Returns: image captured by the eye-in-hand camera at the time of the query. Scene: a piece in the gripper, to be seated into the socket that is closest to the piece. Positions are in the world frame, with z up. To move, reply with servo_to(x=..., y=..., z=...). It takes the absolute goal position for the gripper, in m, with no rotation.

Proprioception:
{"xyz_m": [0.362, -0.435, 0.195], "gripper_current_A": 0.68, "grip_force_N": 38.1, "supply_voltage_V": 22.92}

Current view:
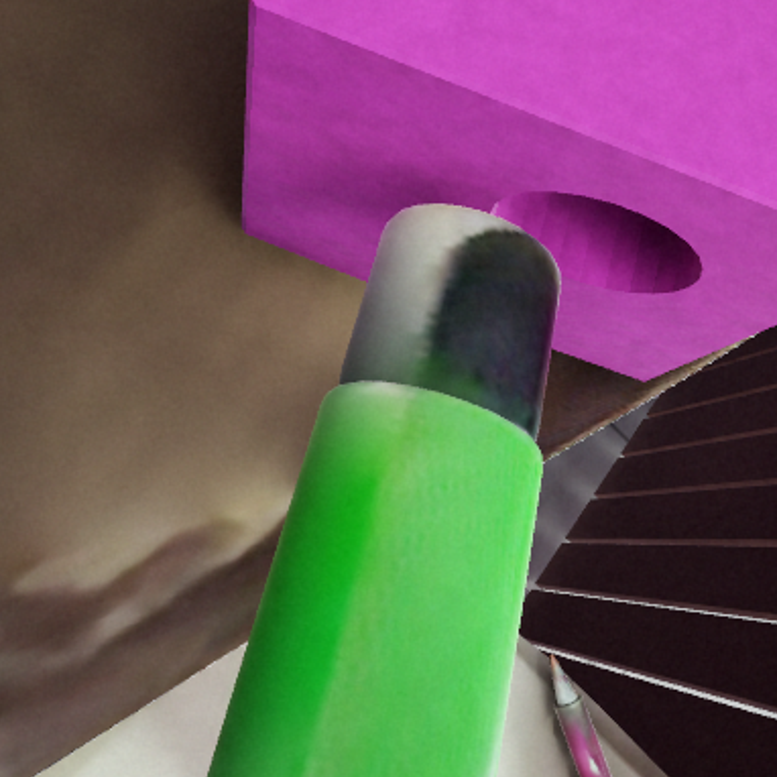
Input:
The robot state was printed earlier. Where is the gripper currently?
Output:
[0.362, -0.435, 0.195]
